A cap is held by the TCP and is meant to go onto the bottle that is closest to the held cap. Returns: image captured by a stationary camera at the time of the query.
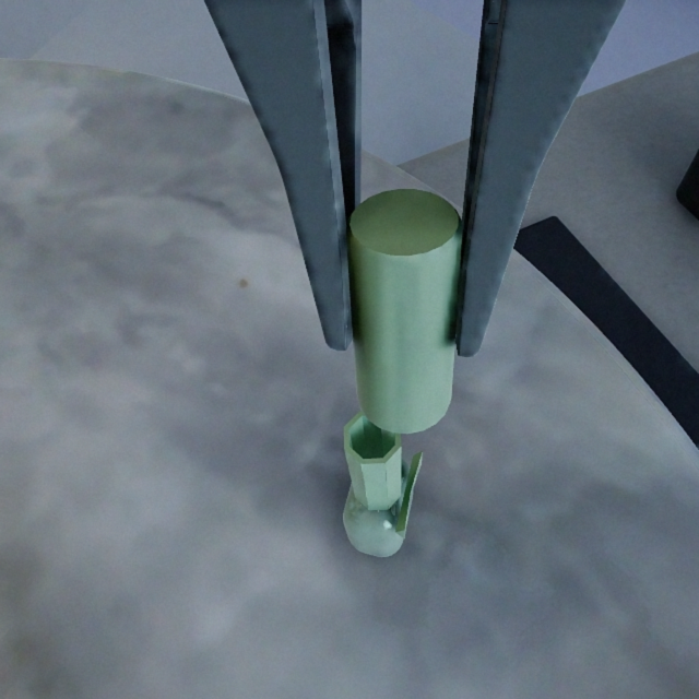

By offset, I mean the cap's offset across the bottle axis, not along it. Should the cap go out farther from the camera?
Yes
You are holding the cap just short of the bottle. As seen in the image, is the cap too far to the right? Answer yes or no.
Yes
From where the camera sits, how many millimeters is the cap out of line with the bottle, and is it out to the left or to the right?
8.1 mm, to the right
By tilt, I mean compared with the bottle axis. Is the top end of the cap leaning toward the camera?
No
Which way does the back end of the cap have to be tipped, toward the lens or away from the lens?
Toward the lens
